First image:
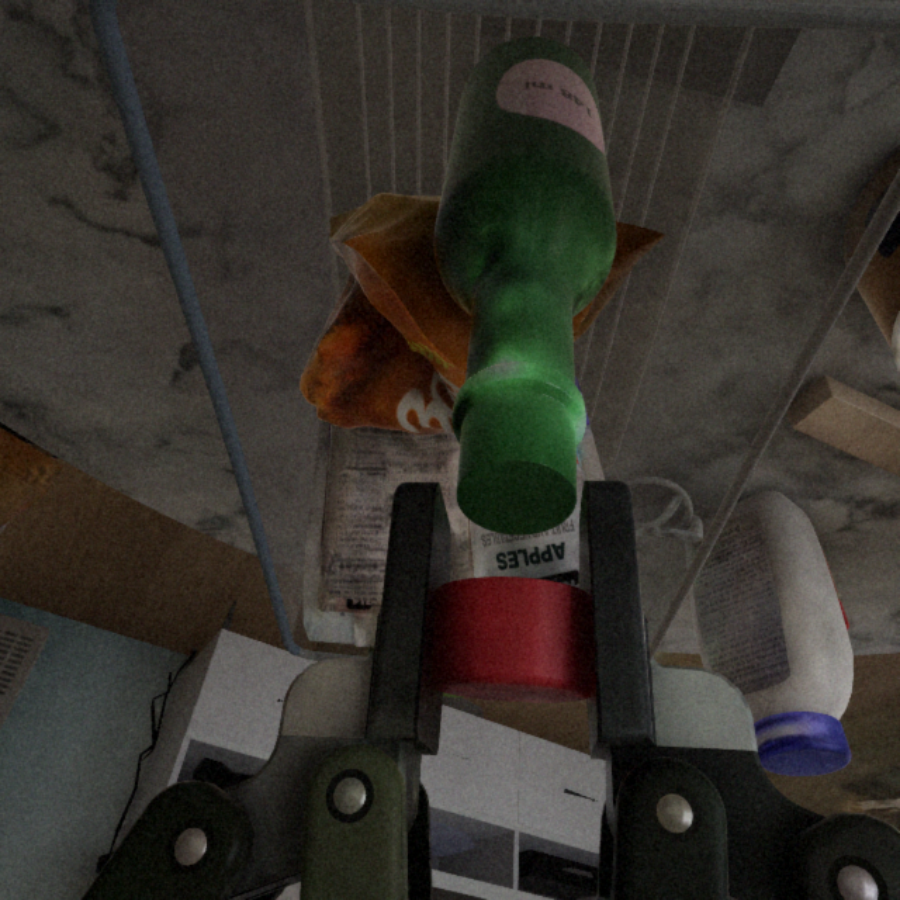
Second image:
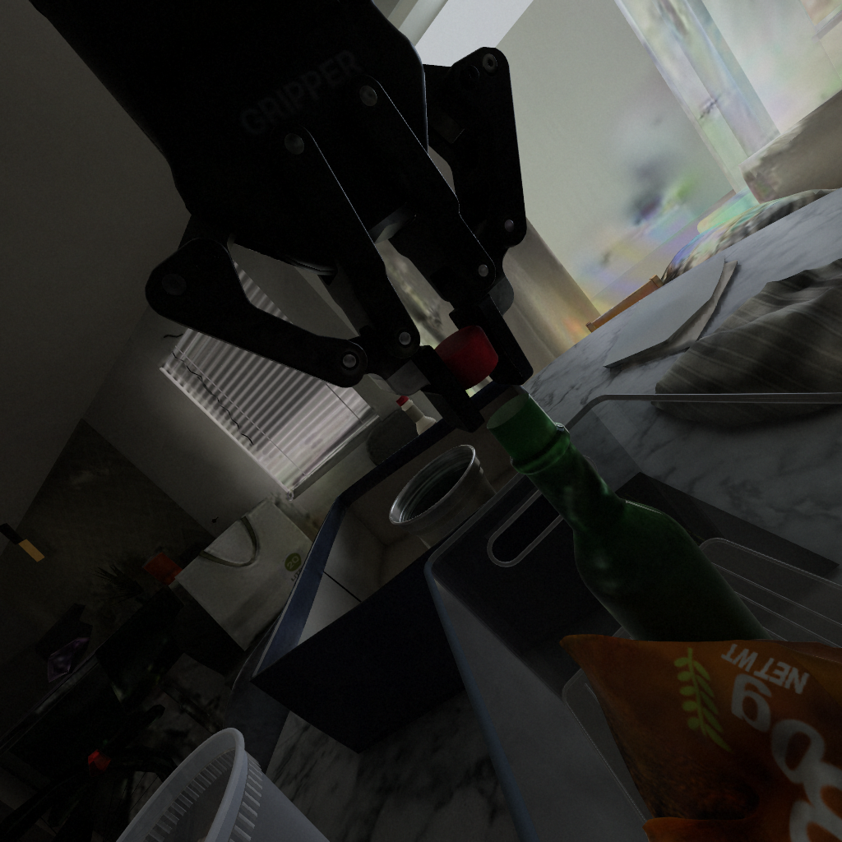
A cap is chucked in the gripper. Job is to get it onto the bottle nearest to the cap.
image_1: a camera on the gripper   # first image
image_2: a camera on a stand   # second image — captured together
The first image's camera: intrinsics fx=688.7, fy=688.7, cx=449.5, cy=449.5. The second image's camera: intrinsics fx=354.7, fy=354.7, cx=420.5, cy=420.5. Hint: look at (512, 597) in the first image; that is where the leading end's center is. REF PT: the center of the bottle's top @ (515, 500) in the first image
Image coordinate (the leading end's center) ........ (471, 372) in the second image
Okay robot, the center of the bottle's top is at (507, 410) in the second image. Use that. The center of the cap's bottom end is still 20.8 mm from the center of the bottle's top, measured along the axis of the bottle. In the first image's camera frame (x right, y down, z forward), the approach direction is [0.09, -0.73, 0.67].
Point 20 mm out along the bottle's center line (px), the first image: (512, 600)
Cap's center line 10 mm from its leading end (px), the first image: (510, 664)
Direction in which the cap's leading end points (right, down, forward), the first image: [0.07, -0.90, 0.43]
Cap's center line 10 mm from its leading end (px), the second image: (458, 352)
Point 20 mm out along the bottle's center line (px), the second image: (475, 372)
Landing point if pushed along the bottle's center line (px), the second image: (504, 411)
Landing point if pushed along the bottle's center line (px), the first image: (515, 492)
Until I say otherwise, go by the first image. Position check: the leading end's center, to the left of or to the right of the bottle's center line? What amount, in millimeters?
0 mm
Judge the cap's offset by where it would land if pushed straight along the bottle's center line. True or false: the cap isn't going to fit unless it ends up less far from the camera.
False
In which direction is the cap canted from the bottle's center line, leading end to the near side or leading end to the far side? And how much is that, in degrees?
17° to the near side
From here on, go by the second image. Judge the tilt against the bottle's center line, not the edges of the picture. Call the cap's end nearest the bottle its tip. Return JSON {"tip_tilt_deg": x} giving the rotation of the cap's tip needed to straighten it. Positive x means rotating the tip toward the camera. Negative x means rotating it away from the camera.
{"tip_tilt_deg": 16}
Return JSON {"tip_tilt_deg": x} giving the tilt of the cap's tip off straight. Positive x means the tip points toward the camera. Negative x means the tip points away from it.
{"tip_tilt_deg": -16}
